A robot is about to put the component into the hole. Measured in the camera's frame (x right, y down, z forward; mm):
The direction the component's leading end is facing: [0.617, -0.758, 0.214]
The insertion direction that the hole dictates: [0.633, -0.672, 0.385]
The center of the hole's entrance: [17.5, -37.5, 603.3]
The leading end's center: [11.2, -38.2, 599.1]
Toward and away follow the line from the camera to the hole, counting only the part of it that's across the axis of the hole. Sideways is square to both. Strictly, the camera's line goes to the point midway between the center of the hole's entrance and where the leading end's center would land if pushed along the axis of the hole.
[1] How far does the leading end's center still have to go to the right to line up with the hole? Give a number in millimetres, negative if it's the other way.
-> 5.1

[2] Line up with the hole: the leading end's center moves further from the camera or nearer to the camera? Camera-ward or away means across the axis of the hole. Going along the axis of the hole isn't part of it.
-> further

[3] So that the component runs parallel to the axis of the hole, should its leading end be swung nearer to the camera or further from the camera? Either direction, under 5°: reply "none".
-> further
